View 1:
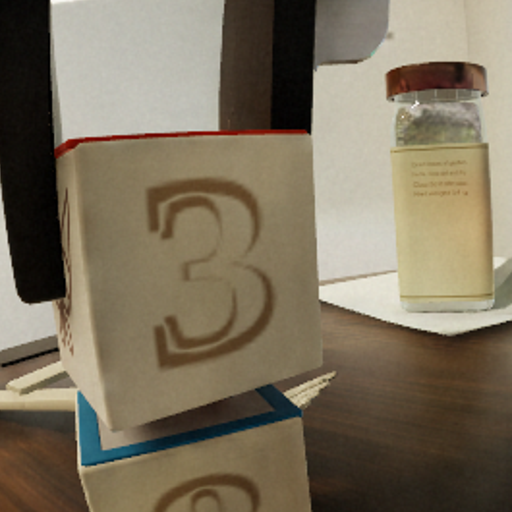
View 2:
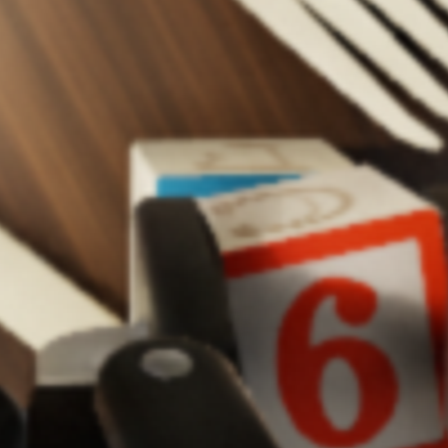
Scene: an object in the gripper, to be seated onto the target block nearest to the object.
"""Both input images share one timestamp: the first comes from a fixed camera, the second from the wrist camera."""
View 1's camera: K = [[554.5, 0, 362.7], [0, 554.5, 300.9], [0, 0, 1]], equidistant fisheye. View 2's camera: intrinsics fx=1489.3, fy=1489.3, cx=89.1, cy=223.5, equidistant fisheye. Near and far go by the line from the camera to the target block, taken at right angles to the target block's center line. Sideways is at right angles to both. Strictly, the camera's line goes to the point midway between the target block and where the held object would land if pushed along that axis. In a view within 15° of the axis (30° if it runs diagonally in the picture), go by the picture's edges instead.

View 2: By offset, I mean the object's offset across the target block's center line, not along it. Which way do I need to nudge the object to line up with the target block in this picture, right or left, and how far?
Left, 1 mm
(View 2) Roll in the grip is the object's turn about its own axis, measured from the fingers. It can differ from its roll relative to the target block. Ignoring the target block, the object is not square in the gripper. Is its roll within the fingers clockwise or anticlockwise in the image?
Anticlockwise
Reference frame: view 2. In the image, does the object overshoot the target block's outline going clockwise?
No.
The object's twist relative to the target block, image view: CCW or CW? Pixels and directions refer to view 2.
CCW
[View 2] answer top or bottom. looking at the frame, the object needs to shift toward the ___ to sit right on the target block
top
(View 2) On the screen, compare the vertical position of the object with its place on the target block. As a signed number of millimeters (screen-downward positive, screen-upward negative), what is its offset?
+1 mm
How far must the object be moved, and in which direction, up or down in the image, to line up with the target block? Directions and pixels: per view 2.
1 mm up
